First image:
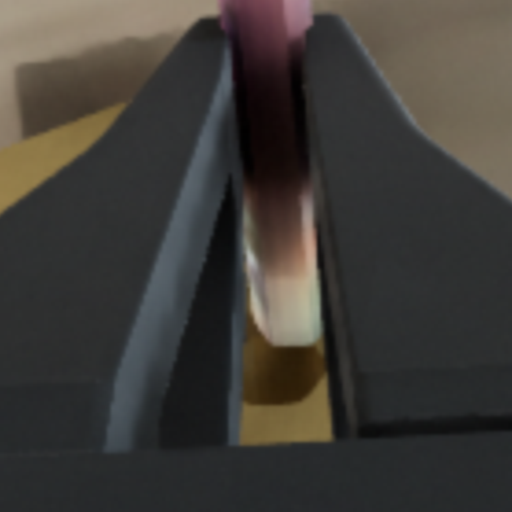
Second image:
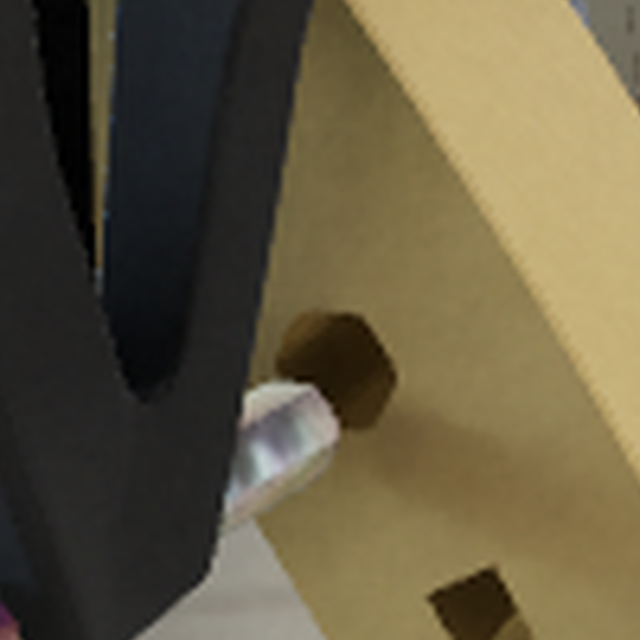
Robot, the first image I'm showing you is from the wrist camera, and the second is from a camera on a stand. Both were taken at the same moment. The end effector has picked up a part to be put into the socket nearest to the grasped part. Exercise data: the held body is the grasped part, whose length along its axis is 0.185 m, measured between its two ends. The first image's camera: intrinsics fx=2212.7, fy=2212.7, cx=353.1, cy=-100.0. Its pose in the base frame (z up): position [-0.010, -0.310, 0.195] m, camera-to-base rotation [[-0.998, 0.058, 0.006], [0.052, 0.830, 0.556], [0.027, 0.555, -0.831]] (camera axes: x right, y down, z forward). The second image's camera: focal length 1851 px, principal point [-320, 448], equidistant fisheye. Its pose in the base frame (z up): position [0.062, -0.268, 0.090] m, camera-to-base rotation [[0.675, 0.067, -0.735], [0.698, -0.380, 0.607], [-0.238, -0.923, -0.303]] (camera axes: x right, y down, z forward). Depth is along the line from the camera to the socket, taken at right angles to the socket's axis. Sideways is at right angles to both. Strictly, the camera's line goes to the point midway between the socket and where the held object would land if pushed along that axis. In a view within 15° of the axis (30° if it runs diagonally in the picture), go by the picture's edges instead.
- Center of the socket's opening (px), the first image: [275, 369]
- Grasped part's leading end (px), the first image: [293, 320]
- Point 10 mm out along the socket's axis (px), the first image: [268, 291]
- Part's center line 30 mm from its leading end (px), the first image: [273, 99]
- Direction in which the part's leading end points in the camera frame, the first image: [0.04, 0.76, 0.65]
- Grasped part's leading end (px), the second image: [298, 428]
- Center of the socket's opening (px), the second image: [334, 371]
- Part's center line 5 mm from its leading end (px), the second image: [264, 447]
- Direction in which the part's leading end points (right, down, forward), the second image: [0.73, -0.27, 0.63]
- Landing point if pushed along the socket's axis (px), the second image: [317, 413]
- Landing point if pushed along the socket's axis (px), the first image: [296, 342]

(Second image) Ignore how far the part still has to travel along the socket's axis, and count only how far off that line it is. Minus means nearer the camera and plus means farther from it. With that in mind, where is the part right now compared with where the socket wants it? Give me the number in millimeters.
+3.5 mm

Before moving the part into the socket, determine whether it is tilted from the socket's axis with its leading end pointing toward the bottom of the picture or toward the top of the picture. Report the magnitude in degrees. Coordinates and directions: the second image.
Down, 6 degrees

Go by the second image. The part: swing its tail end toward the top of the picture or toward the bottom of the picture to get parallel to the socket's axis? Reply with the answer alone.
Down

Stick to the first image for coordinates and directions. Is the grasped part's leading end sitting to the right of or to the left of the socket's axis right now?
Right

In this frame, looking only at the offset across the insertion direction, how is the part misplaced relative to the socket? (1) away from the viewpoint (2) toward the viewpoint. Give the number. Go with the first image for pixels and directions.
1
